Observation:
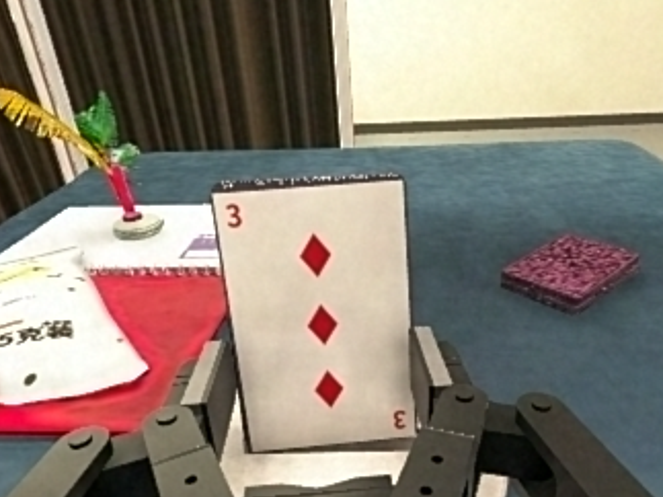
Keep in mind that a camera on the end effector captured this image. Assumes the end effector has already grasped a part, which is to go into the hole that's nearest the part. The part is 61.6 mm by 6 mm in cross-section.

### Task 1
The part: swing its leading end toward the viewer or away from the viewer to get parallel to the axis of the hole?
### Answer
away

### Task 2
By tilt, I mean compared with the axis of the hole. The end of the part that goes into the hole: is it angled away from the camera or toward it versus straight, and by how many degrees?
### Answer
Toward the camera, 13°

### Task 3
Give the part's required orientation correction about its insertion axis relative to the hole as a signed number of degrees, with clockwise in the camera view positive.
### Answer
5°

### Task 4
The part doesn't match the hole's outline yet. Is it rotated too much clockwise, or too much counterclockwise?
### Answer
It's rotated too much counterclockwise.

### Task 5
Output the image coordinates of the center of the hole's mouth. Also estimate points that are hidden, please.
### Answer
(332, 442)

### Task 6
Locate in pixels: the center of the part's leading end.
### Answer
(332, 441)

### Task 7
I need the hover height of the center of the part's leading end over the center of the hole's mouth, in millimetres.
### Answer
1

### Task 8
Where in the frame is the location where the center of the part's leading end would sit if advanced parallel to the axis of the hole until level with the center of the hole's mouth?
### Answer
(332, 442)

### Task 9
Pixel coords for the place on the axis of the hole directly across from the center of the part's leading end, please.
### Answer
(332, 441)
